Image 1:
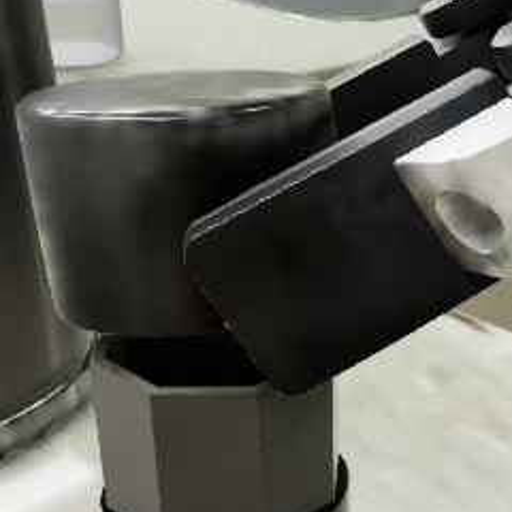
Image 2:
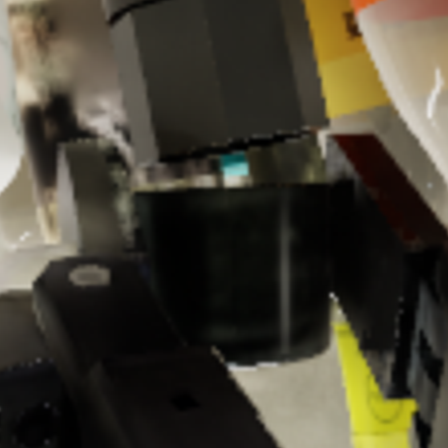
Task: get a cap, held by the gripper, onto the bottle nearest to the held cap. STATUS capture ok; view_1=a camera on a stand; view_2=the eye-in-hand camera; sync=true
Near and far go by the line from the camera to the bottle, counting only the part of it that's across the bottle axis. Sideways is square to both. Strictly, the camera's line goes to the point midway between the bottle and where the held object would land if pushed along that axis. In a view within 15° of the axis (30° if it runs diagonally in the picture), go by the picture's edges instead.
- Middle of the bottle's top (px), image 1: (220, 337)
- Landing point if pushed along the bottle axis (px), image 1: (214, 323)
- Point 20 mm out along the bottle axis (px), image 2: (258, 285)
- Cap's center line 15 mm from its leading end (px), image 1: (193, 168)
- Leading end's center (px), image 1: (212, 288)
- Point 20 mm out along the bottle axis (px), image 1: (210, 182)
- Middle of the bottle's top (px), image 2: (233, 147)
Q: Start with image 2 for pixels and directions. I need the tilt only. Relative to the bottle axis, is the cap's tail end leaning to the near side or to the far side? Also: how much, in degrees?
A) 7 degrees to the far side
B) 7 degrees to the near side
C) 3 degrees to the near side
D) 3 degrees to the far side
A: D
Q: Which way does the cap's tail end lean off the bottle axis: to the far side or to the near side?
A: Far side
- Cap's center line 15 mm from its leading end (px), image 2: (218, 290)
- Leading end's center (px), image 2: (214, 186)
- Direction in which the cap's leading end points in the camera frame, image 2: [-0.04, -1.00, 0.06]
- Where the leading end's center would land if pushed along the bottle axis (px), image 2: (208, 152)
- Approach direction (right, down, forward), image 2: [-0.17, -0.98, 0.14]
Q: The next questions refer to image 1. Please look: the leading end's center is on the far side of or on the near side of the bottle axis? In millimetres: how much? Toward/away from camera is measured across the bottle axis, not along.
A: 3.6 mm to the far side
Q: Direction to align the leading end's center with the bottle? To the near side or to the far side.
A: Near side
